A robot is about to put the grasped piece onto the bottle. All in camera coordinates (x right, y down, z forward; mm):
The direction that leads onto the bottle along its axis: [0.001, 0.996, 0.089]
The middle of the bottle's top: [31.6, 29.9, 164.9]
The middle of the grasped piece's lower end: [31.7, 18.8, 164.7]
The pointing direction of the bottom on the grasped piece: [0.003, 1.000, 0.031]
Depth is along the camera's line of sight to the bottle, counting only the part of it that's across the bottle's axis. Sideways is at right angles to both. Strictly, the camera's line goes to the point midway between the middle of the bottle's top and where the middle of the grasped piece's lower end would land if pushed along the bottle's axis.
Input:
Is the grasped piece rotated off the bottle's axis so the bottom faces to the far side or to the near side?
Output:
Near side

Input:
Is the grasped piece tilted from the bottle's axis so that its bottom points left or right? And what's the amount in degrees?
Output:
Right, 1°

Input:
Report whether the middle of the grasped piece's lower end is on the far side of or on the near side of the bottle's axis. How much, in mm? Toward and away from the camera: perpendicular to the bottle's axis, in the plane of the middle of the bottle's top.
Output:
Far side, 0.8 mm
